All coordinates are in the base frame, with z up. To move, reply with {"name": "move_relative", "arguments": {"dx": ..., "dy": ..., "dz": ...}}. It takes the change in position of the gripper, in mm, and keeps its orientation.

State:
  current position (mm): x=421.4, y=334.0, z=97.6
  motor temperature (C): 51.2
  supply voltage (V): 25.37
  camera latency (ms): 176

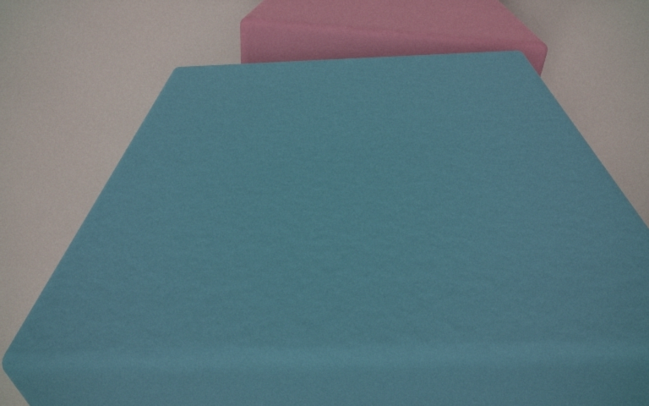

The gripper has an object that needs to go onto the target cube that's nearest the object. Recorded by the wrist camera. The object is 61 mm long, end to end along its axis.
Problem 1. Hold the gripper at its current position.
{"name": "move_relative", "arguments": {"dx": 0.0, "dy": 0.0, "dz": 0.0}}
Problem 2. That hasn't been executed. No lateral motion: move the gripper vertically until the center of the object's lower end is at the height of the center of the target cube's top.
{"name": "move_relative", "arguments": {"dx": 0.0, "dy": 0.0, "dz": -11.3}}
